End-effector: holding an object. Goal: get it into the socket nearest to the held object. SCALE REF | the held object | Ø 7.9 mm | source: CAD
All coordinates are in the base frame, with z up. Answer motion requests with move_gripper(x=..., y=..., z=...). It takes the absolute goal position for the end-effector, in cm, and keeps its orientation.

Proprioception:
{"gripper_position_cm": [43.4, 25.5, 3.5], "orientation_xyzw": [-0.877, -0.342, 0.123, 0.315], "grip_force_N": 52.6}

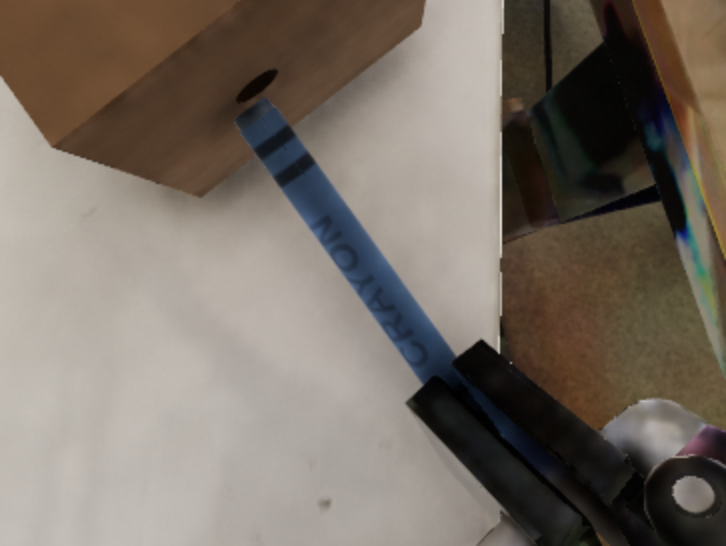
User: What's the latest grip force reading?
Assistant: 52.6 N
